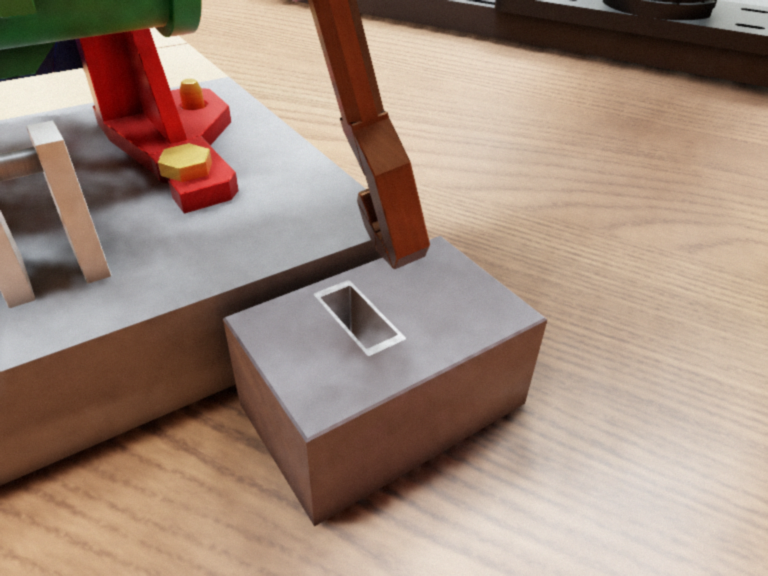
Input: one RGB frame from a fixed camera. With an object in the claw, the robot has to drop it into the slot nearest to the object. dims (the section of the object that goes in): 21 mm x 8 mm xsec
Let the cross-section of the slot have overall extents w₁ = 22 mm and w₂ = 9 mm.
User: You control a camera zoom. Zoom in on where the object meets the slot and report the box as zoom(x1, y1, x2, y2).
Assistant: zoom(230, 0, 700, 470)
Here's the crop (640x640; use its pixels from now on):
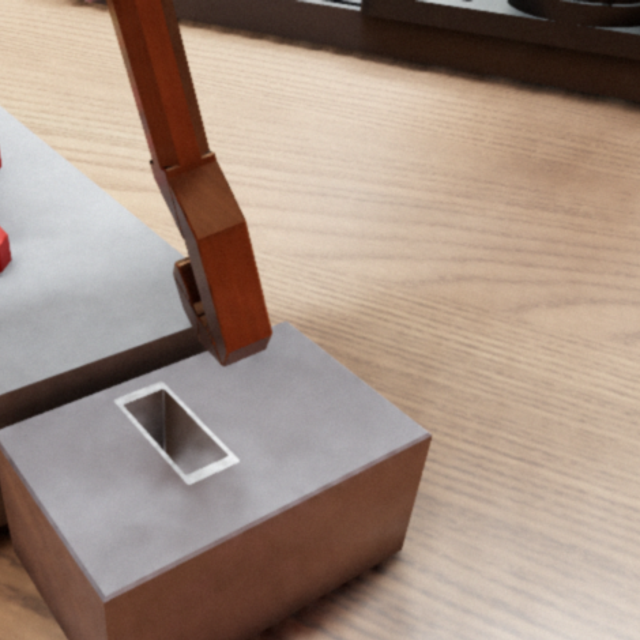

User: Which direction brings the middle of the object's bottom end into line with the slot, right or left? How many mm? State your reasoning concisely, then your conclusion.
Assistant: Bottom at [232, 346], slot at [174, 429]
Gap along the axis ≈ 17.9 mm
Pushed straight in, it lands at [228, 425]
Its miss has a component of 54.0 px right
Scale that way ≈ 5.5 px/mm
Offset = 54.0 / 5.5 = 9.8 mm
So: Left, 9.8 mm

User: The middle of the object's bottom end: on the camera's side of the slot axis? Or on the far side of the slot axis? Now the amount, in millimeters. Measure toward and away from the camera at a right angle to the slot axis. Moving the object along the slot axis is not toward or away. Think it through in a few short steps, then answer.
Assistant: Bottom at [232, 346], slot at [174, 429]
Gap along the axis ≈ 17.9 mm
Pushed straight in, it lands at [228, 425]
Its miss has a component of 5.2 px away from the camera
Scale that way ≈ 3.68 px/mm
Offset = 5.2 / 3.68 = 1.4 mm
So: Far side, 1.4 mm

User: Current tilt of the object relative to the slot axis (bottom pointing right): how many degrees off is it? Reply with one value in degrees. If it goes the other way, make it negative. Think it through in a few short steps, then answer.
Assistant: Bottom at [232, 346]
50 mm back along its center line: [148, 35]
If it were straight, that would be at [248, 33]
The difference has a component of 100.4 px left
At about 7.52 px/mm, that's 100.4 / 7.52 = 13.4 mm
Its top leans asin(13.4 / 50) = 16° that way, so its bottom points right
So: 16

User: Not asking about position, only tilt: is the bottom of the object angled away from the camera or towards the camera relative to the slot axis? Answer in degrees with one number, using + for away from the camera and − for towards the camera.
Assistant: -7

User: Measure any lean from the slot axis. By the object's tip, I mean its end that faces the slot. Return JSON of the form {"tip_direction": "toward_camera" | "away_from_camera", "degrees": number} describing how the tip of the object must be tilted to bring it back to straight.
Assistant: {"tip_direction": "away_from_camera", "degrees": 7}

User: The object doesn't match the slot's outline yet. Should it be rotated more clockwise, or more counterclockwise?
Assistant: It should be rotated more counterclockwise.

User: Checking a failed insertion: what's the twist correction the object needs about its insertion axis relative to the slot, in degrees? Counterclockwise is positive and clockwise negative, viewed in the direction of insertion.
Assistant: 11°

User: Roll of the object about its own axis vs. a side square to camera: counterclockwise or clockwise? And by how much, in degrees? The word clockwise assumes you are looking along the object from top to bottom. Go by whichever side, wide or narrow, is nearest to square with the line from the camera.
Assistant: Counterclockwise, 16°

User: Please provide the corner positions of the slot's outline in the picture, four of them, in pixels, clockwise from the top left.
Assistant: [122, 404], [163, 388], [229, 455], [185, 475]

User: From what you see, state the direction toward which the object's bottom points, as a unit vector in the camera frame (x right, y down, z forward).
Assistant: [0.24, 0.82, 0.52]

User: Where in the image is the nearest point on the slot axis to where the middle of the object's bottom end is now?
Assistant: [173, 349]

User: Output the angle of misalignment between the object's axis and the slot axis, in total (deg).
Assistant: 17°
